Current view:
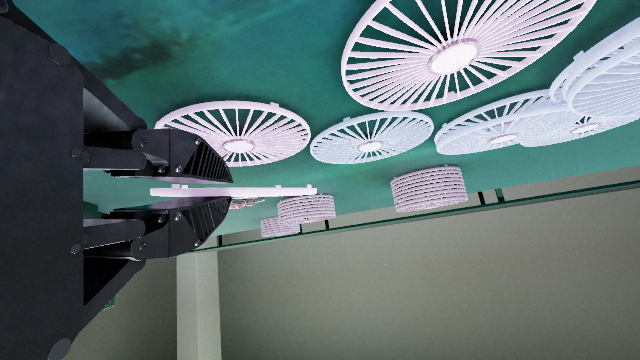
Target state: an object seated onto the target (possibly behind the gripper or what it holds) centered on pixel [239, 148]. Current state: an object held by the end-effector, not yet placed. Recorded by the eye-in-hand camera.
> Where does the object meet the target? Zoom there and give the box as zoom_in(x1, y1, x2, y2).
zoom_in(150, 10, 380, 240)
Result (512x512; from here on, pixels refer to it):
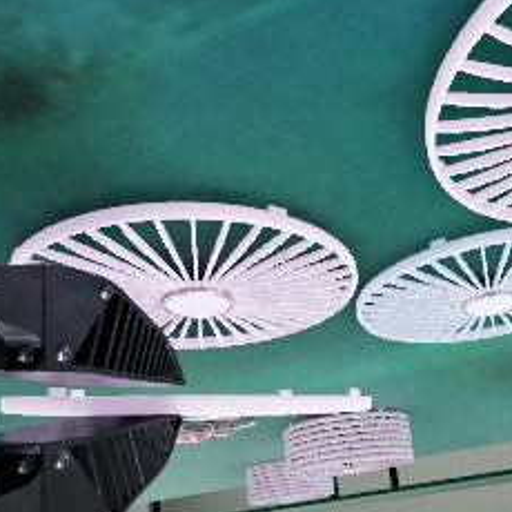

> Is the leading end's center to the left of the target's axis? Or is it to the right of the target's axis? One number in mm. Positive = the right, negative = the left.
-0.7

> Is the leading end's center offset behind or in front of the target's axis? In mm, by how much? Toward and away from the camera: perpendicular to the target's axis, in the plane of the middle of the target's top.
Unclear from this view: somewhere between 9.0 mm in front and 3.0 mm behind. A closer look or another angle would help.

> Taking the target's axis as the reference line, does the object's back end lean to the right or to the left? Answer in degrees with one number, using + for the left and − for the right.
4

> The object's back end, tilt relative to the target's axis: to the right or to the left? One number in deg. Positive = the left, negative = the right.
4

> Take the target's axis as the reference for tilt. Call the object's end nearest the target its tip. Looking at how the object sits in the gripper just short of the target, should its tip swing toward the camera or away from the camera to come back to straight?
Its tip should swing 14° away from the camera.

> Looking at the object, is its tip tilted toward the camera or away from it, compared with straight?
toward
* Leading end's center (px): (201, 389)
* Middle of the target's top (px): (198, 307)
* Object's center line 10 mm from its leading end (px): (201, 413)
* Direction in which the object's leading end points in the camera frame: [0.00, -1.00, 0.03]
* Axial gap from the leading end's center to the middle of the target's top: 37.9 mm
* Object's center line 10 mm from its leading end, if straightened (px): (203, 412)
